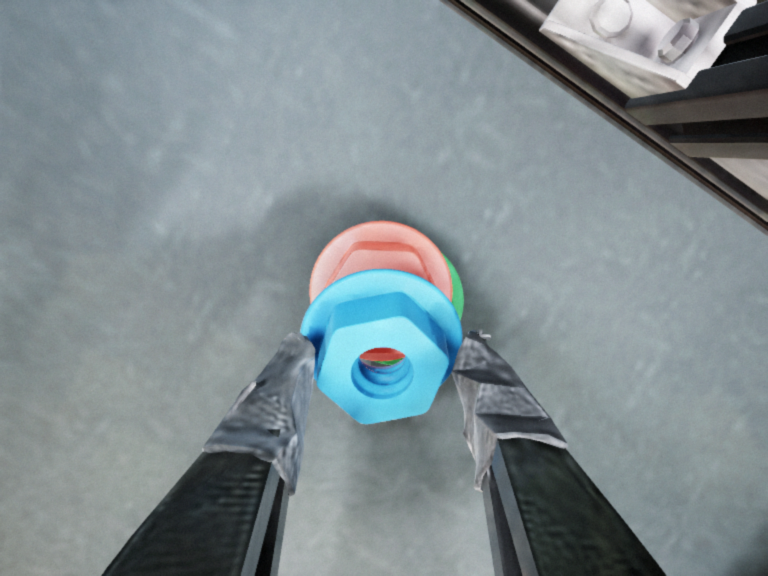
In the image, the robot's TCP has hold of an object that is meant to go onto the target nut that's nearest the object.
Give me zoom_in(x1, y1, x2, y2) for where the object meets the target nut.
zoom_in(240, 190, 550, 500)
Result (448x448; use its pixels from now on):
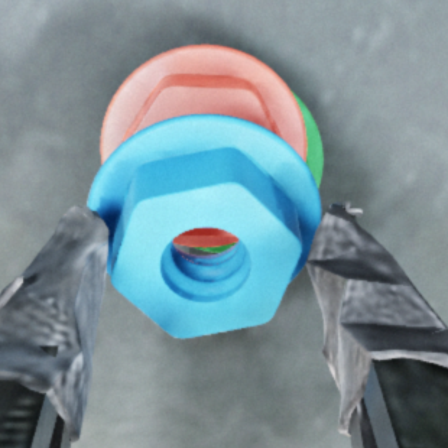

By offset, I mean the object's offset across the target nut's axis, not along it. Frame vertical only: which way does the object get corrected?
Toward the top

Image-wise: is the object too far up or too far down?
Too far down

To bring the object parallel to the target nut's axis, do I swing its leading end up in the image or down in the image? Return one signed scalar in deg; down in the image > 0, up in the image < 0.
16

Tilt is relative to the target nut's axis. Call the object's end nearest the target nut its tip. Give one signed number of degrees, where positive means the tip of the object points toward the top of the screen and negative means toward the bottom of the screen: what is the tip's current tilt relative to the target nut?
16

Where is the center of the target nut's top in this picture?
(205, 163)

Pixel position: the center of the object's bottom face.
(204, 215)

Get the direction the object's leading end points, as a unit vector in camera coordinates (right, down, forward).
[-0.02, -0.47, 0.88]

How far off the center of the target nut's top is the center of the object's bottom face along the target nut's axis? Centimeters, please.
Can't tell exactly from nearly end-on: about 0.00 to 1.60 cm. A look from the side would help.

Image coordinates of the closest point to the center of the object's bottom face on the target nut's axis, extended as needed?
(206, 176)

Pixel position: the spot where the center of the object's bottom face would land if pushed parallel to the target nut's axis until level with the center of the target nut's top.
(203, 200)
